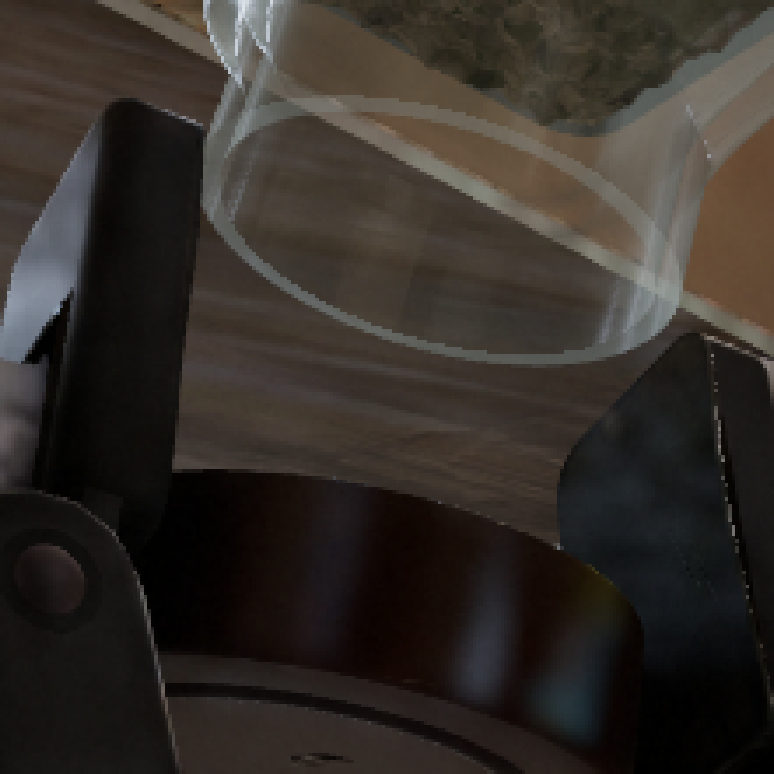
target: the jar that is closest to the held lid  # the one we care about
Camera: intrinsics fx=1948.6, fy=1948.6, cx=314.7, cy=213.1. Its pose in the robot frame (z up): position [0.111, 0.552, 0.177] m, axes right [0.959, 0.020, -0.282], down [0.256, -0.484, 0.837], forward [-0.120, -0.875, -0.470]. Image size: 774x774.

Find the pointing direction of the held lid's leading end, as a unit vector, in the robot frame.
[-0.11, -0.02, -0.99]
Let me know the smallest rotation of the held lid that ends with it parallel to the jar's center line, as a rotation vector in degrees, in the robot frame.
[1, -6, 0]
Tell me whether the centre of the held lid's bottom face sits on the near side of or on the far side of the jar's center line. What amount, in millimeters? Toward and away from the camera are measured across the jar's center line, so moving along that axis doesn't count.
6 mm to the far side
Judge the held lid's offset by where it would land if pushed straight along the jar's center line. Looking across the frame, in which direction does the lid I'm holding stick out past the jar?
To the right.
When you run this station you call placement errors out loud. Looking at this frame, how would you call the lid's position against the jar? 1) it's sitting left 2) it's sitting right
2
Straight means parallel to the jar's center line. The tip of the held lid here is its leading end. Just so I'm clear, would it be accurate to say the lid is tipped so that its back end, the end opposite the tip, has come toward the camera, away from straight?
Yes
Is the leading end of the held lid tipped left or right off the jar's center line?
Left
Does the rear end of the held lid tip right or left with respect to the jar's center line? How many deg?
6° right
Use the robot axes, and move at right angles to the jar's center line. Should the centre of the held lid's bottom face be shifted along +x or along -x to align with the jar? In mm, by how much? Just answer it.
1 mm -x
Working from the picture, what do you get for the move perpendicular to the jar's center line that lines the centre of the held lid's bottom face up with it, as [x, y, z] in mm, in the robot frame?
[-0.5, 5.8, 0.0]
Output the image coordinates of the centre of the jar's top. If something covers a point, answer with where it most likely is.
[433, 242]
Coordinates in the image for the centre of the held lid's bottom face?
[340, 596]
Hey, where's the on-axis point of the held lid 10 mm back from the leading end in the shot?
[316, 730]
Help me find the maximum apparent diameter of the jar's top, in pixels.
499
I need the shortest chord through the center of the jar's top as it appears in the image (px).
239
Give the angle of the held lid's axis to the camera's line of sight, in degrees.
71
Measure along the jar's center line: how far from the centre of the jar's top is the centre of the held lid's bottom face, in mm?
27 mm
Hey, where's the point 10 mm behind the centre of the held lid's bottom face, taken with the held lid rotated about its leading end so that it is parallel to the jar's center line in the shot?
[301, 727]
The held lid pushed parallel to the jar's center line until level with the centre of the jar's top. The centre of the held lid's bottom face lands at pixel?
[434, 278]
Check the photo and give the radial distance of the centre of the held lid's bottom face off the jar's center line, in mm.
6
